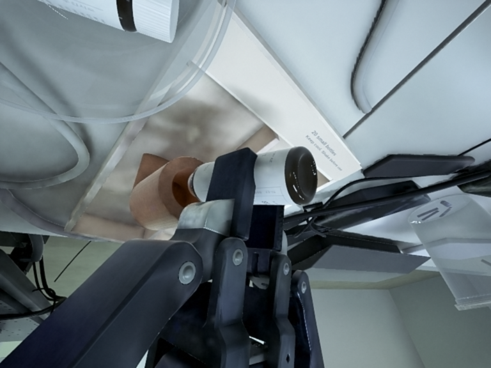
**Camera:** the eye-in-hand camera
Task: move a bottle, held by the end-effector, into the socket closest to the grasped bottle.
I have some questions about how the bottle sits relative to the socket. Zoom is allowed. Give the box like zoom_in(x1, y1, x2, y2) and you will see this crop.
zoom_in(120, 20, 370, 270)
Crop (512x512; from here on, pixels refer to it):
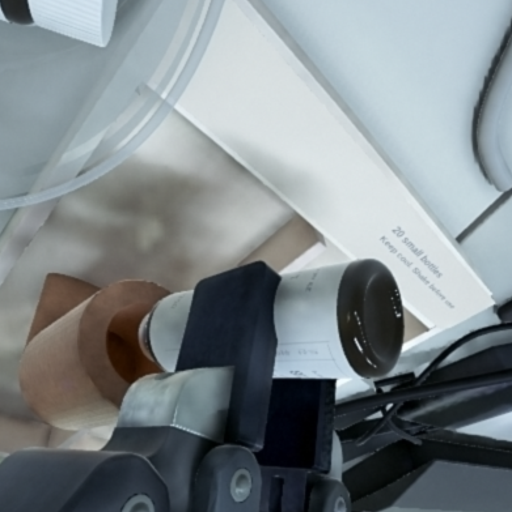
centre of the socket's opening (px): (148, 345)
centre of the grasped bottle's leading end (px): (161, 336)
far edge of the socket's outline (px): (181, 331)
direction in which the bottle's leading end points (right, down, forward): [-0.77, 0.05, 0.64]
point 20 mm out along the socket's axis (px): (183, 331)
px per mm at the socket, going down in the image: 3.1
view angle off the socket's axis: 33 degrees
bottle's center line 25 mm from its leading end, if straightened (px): (212, 314)
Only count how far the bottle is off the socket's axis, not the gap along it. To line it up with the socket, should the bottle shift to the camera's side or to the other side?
the other side
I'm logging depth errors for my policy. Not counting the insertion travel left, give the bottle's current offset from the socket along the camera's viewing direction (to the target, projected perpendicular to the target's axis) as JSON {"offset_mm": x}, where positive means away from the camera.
{"offset_mm": -3.2}
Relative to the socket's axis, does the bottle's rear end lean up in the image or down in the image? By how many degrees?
11 degrees down
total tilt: 11 degrees
